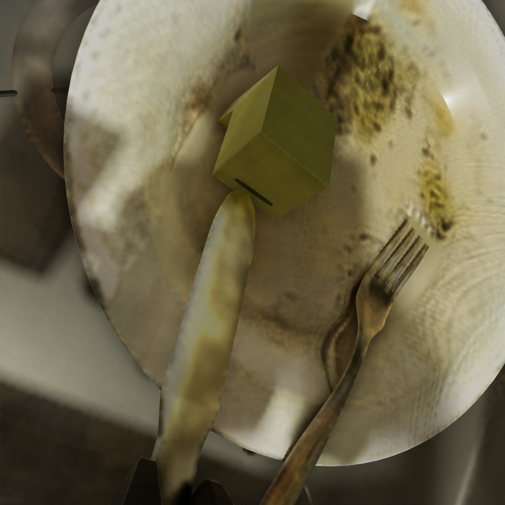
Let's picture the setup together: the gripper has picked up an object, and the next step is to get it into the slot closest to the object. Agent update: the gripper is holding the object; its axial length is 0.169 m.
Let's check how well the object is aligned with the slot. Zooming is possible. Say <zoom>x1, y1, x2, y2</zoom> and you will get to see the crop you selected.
<zoom>130, 100, 360, 330</zoom>
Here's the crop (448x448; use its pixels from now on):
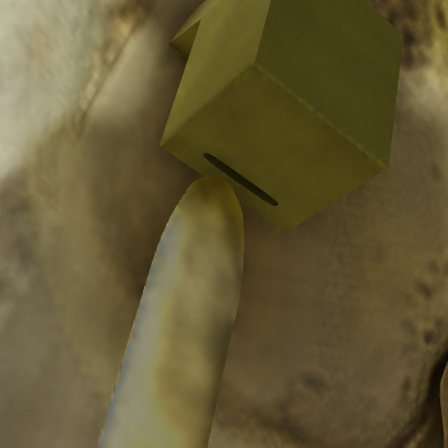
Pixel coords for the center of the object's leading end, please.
(223, 181)
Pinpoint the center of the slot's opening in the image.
(241, 180)
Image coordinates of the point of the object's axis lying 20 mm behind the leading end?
(201, 262)
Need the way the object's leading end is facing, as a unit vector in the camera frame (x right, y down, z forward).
[0.18, -0.78, 0.59]
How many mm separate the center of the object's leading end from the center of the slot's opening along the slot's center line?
7.0 mm
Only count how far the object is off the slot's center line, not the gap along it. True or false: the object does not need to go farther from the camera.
False
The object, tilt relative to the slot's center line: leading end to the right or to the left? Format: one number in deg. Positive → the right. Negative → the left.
0.4
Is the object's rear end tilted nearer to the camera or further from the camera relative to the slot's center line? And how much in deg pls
1.3° nearer
